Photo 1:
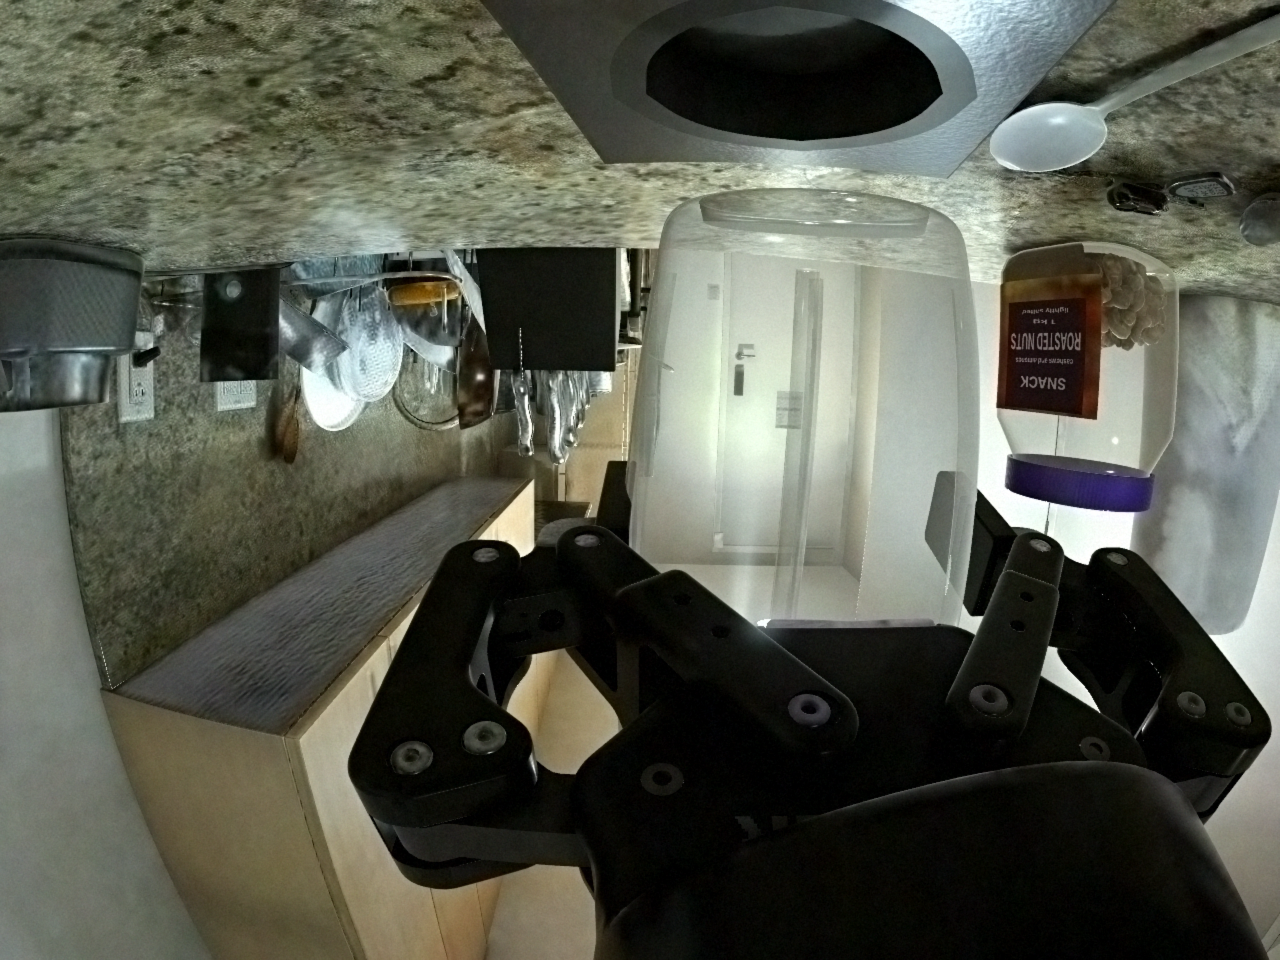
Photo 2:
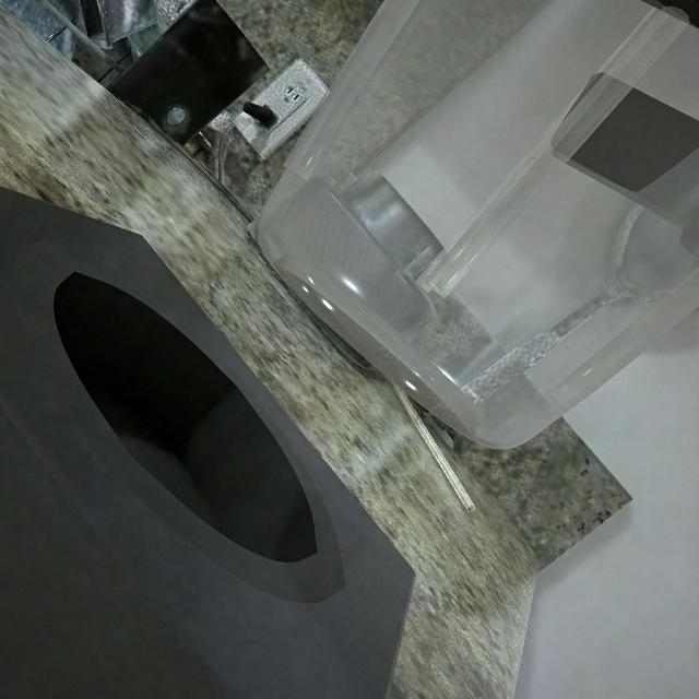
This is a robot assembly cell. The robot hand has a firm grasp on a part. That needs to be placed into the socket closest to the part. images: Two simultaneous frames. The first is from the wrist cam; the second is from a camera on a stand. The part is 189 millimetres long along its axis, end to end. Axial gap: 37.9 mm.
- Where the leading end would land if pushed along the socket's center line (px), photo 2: [232, 467]
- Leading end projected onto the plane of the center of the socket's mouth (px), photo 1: [810, 62]
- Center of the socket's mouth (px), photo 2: [196, 412]
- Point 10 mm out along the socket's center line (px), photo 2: [231, 382]
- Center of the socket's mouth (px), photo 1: [792, 86]
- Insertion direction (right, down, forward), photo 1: [0.03, -0.99, -0.16]
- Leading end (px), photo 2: [372, 348]
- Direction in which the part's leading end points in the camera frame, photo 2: [-0.65, 0.75, 0.10]
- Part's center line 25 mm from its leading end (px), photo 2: [456, 252]
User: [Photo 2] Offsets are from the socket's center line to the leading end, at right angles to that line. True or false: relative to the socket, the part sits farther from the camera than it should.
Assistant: False
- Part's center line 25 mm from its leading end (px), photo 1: [811, 315]
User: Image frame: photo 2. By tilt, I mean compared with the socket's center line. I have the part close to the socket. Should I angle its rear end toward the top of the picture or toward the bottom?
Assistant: Bottom
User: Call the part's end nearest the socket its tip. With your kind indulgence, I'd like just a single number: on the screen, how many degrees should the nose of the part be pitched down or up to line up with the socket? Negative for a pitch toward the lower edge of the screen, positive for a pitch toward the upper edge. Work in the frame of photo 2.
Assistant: +8°
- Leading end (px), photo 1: [814, 206]
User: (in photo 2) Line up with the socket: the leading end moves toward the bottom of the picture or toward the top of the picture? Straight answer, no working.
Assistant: Up
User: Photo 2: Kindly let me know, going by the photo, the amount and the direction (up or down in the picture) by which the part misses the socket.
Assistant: Down, 13 mm
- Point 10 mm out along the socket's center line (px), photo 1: [793, 120]
